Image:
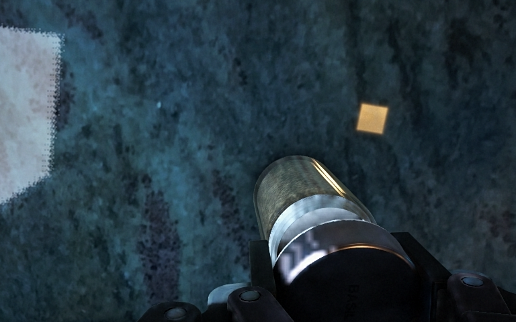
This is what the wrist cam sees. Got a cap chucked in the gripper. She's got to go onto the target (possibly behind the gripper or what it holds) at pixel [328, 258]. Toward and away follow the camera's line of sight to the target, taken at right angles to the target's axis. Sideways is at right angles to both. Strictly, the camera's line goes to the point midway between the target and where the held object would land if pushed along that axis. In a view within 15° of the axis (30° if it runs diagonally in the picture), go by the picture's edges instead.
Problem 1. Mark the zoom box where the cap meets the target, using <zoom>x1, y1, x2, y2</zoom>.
<zoom>200, 102, 420, 322</zoom>
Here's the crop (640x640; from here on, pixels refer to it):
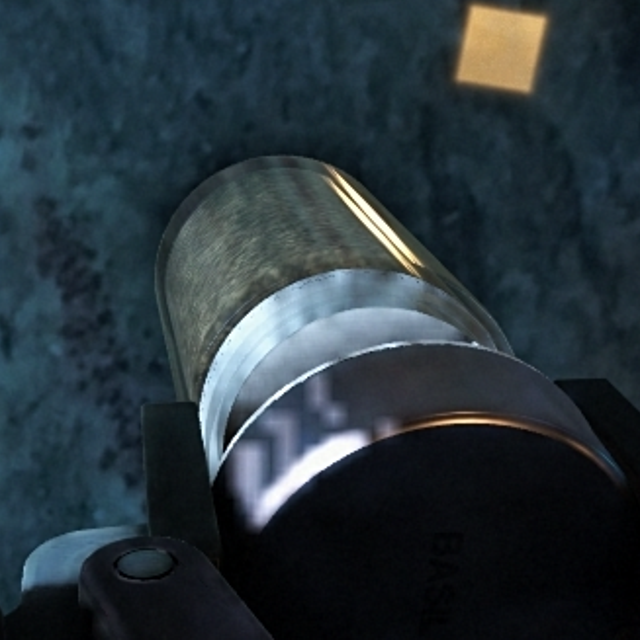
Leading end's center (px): x=401, y=510
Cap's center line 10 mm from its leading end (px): x=425, y=571
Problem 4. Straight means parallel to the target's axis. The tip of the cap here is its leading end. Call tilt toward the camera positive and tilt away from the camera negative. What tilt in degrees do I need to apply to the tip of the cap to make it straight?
-12.8°
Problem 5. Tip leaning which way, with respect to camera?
Toward the camera.
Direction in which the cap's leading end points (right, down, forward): [-0.10, -0.41, 0.90]
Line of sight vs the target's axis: 25.9 degrees
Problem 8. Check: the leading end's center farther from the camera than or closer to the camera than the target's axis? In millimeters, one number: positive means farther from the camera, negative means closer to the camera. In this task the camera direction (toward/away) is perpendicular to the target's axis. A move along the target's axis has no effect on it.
0.5
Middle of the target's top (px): x=373, y=454
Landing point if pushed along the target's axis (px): x=374, y=458
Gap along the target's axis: 14.3 mm
